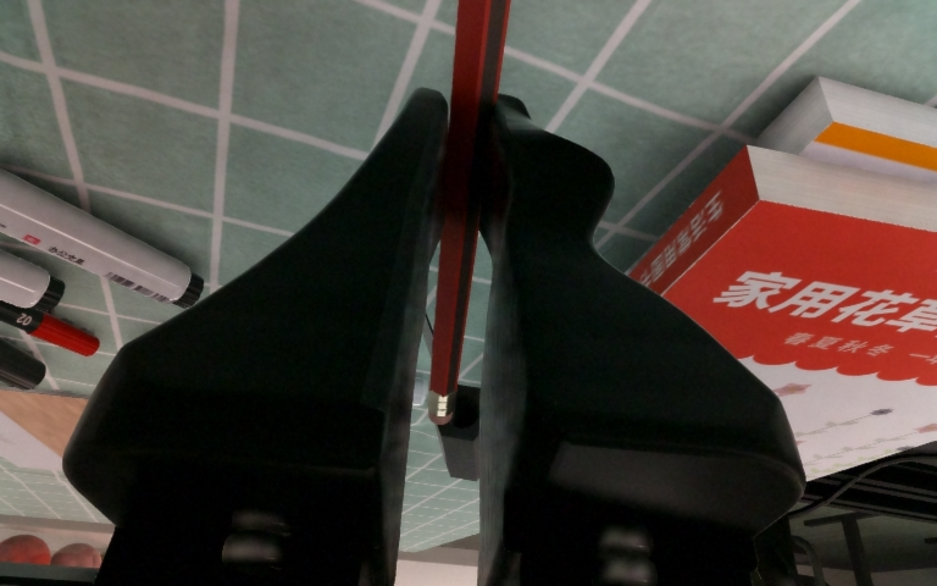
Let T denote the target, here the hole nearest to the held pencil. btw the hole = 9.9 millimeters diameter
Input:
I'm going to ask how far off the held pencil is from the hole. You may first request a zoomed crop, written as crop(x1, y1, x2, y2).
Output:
crop(380, 330, 520, 470)
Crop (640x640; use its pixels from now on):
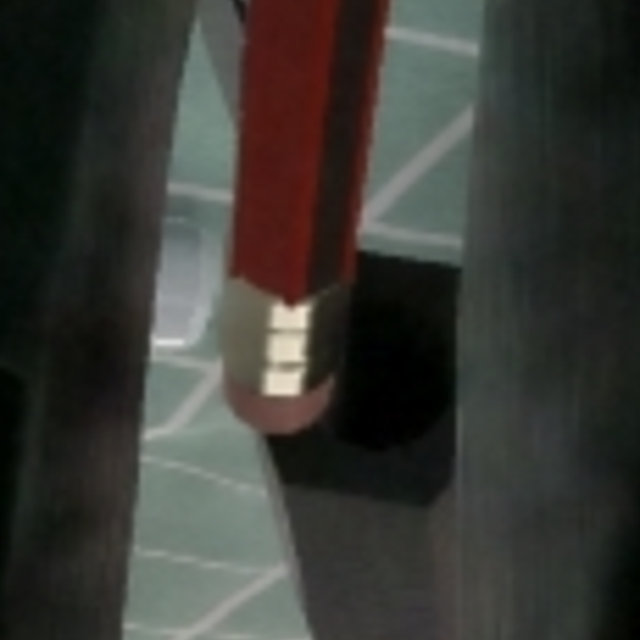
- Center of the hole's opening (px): [377, 373]
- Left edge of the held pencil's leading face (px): [220, 396]
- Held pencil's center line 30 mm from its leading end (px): [303, 125]
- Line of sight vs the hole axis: 19°
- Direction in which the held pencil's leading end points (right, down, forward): [-0.09, 0.63, 0.77]
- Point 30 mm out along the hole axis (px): [356, 194]
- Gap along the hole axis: 6 mm
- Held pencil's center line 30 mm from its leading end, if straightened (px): [235, 207]
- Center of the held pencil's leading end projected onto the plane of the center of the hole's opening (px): [281, 419]
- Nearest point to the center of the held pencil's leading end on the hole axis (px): [374, 343]
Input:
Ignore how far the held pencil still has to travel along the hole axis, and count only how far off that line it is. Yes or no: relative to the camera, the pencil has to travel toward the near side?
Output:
No
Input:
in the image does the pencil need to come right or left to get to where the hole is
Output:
right
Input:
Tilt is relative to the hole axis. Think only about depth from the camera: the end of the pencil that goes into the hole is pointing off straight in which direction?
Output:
Toward the camera
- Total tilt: 11°
